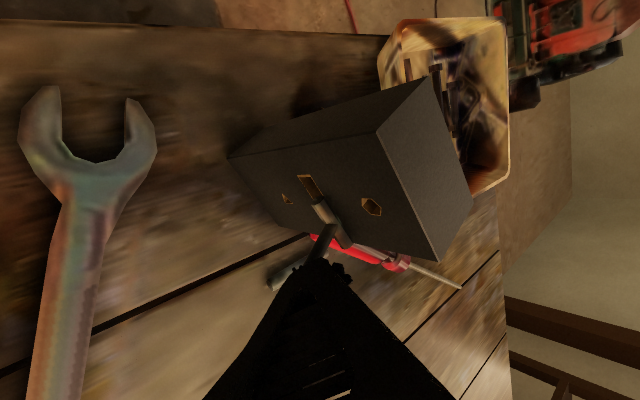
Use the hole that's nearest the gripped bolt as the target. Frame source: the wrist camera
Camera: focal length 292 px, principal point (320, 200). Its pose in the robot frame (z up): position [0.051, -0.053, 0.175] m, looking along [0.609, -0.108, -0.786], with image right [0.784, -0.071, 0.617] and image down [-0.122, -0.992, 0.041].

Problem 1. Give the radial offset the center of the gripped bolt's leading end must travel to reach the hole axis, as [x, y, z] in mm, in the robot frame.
[-4.3, 6.3, -6.0]
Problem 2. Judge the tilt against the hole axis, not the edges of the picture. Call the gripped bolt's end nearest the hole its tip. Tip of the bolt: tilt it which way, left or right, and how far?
9° to the right
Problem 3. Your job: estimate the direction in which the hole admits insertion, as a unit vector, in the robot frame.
[0.83, 0.56, 0.00]
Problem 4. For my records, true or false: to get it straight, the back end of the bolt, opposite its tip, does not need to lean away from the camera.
False
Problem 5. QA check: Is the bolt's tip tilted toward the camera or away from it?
The tip is tilted 14° away from the camera.
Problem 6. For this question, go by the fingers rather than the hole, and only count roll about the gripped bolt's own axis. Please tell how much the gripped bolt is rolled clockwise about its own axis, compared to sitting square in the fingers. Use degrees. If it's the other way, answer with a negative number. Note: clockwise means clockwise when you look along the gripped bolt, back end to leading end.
0
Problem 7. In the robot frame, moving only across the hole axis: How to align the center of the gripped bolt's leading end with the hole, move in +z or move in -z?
-z
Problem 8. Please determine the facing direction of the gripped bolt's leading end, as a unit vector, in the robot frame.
[0.79, 0.55, -0.29]
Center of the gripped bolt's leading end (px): (335, 218)
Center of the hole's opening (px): (321, 202)
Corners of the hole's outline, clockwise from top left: (298, 177), (310, 176), (343, 227), (330, 225)
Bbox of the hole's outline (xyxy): [298, 176, 343, 227]
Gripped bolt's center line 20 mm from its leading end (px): (318, 251)
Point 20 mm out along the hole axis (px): (293, 233)
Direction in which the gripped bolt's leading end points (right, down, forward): [0.40, -0.65, 0.65]
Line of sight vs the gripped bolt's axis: 51 degrees
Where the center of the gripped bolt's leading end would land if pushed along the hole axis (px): (337, 215)
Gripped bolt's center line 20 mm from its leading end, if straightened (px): (308, 250)
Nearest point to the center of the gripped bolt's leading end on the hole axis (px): (319, 205)
